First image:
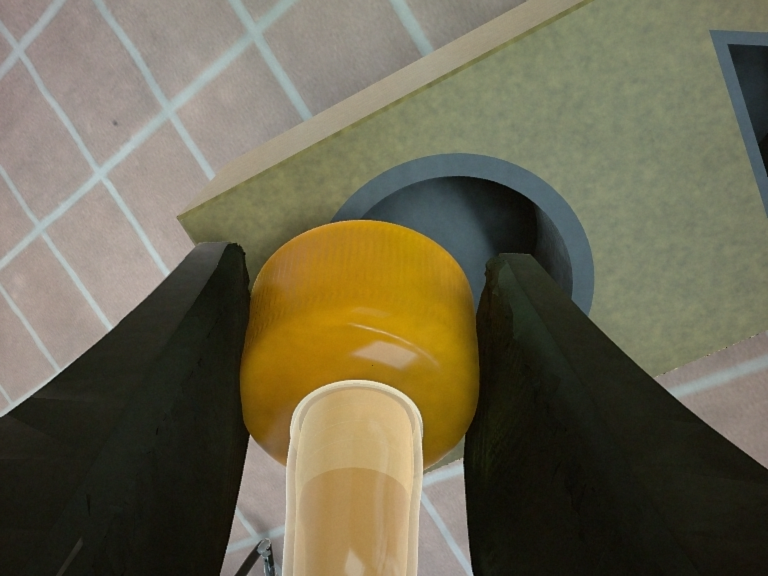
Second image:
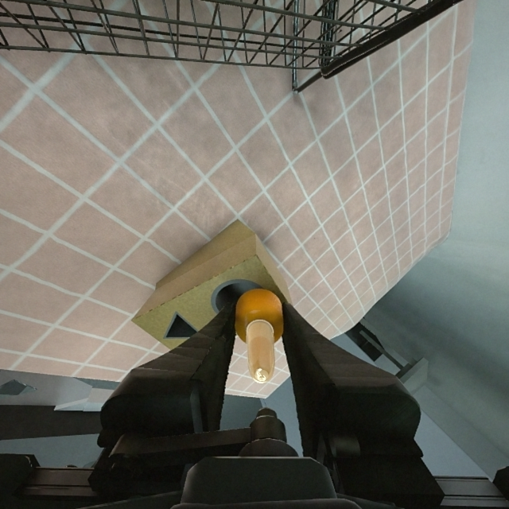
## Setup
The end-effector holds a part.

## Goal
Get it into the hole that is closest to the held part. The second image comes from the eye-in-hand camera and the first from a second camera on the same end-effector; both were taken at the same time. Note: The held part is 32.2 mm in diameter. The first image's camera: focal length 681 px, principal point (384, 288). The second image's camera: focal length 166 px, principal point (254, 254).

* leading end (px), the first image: (362, 312)
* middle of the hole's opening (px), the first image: (452, 294)
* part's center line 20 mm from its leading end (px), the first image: (356, 411)
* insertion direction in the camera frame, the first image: [0.00, -0.39, 0.92]
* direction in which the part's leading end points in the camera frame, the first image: [0.01, -0.58, 0.82]
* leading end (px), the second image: (258, 308)
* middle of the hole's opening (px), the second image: (240, 303)
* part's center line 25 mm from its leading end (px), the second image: (260, 334)
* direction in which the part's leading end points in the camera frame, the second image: [-0.01, -0.27, 0.96]
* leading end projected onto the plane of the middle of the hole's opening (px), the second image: (258, 302)
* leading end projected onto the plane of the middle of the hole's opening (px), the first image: (363, 294)
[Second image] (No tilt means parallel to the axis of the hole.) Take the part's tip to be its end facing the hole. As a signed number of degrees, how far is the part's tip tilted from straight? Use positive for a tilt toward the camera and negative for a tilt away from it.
-12°
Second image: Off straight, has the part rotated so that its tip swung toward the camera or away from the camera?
Away from the camera
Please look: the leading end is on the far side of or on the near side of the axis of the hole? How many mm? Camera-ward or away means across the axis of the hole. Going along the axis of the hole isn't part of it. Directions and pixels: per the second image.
1.2 mm to the near side
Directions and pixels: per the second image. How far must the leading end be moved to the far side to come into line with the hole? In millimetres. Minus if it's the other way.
1.2
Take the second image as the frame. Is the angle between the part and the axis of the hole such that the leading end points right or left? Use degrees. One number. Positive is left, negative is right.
0
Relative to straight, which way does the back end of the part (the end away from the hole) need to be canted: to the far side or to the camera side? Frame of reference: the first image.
Camera side
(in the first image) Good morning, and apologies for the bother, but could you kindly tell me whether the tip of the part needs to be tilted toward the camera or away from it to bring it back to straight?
Away
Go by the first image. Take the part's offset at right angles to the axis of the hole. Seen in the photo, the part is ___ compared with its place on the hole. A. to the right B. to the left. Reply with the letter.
B
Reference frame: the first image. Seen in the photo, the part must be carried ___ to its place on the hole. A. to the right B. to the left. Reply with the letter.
A
